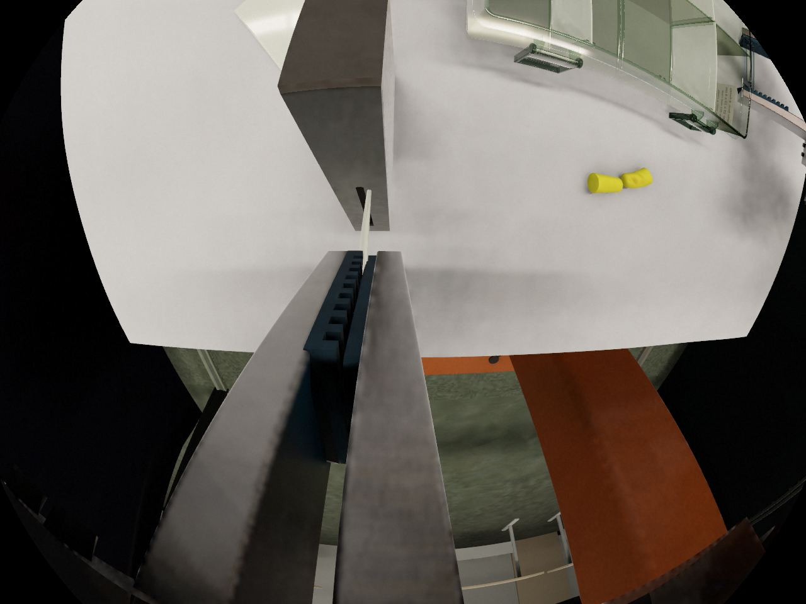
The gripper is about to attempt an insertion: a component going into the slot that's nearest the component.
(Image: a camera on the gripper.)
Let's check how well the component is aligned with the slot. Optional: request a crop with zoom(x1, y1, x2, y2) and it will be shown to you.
zoom(290, 160, 410, 280)
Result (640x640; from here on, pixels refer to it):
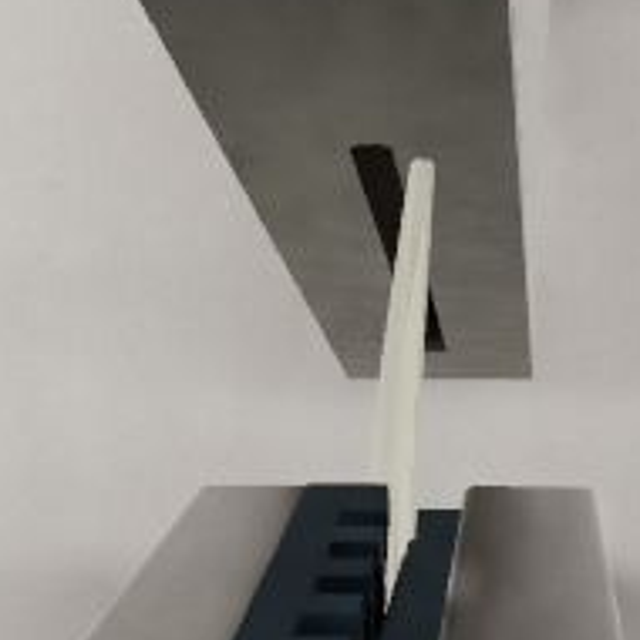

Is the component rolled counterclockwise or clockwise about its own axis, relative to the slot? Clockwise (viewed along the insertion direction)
Clockwise

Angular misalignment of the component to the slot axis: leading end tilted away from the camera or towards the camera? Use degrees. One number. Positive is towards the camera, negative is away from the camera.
-9

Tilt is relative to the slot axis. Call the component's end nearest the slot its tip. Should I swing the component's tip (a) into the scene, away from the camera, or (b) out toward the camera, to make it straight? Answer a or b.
b

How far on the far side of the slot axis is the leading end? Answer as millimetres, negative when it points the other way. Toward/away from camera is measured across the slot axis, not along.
-4

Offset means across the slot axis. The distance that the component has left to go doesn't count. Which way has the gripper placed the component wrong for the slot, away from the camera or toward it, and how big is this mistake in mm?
Toward the camera, 4 mm.

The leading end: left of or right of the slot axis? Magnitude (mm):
1 mm left

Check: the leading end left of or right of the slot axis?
Left

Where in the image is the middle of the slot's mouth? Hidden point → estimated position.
(407, 268)

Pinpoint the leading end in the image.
(394, 331)

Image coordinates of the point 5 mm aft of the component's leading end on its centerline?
(389, 413)

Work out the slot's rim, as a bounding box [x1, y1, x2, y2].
[347, 144, 447, 352]

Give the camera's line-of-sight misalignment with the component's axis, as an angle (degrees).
66

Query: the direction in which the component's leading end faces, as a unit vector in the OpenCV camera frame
[0.01, -0.99, 0.15]

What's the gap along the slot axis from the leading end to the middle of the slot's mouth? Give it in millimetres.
5 mm

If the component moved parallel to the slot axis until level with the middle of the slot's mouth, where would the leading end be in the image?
(398, 246)

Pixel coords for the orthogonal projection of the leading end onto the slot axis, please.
(404, 350)
